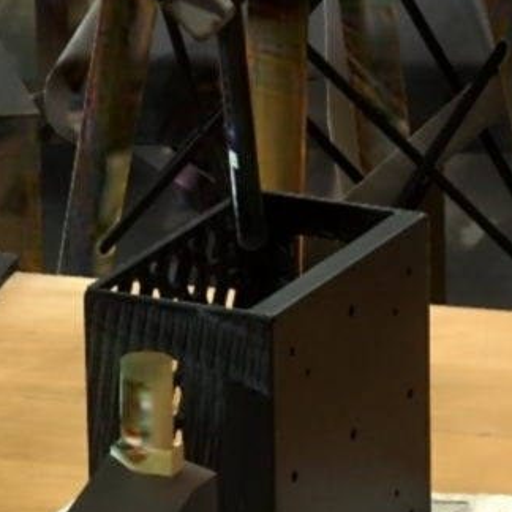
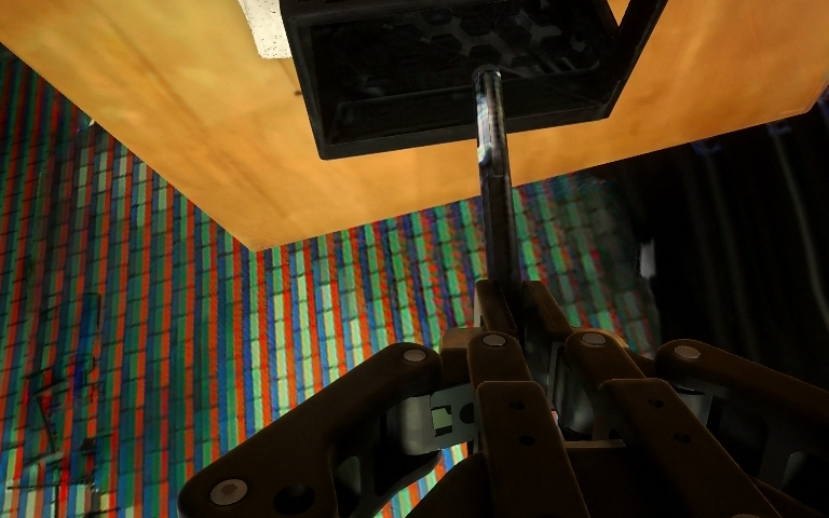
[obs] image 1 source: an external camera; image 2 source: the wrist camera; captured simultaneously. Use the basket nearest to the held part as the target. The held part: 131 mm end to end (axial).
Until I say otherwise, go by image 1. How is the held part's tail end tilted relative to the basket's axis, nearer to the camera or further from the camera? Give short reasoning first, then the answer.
If it were straight, the held part would be seen about 71° from end-on
It's seen about 63° from end-on
Its tail end leans 71 - 63 = 8° nearer to the camera, so its leading end points further from the camera
Final answer: nearer
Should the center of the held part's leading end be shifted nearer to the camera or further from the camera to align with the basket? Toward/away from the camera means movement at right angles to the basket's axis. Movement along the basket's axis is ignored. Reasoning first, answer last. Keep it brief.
Image 1: leading end at (252, 244), basket at (249, 249)
Image 2: leading end at (485, 72), basket at (476, 71)
Let g be the gap along the axis, d the offset away from image 1's camera, and s the offset to the right in image 1
s ≈ 1.2 mm
In image 1 it looks 2.0 mm out along the axis: 0.95 g + 0.32 d = 2.0
In image 2 it looks 3.1 mm across the axis (right is positive): 0.98 d + 0.18 s = 3.1
Solving: g = 1.1 mm, d = 2.9 mm
Final answer: nearer
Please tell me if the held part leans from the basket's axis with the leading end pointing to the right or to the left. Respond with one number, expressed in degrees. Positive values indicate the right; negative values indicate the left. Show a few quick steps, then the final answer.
Leading end at (252, 244)
50 mm back along its center line: (240, 125)
If it were straight, that would be at (250, 118)
The difference has a component of 10.1 px to the left
At about 2.67 px/mm, that's 10.1 / 2.67 = 3.8 mm
Its tail end leans asin(3.8 / 50) = 4° that way, so its leading end points to the right
Final answer: 4
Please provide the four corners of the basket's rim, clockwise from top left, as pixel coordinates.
(96, 288), (251, 191), (397, 212), (248, 311)
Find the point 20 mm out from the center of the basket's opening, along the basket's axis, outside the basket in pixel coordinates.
(248, 199)
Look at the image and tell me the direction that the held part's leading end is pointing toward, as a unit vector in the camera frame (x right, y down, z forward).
[0.09, 0.87, 0.48]
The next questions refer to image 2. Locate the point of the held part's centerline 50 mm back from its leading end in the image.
(496, 185)
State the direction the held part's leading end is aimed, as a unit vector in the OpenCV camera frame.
[-0.02, -0.91, 0.41]
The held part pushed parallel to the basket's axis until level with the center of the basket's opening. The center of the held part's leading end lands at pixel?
(485, 70)
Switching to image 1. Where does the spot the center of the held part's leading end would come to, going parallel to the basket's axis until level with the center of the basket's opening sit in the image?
(252, 247)
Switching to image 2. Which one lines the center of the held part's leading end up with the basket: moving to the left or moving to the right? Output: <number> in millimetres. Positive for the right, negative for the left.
-3.1
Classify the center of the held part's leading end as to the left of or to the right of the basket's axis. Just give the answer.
right
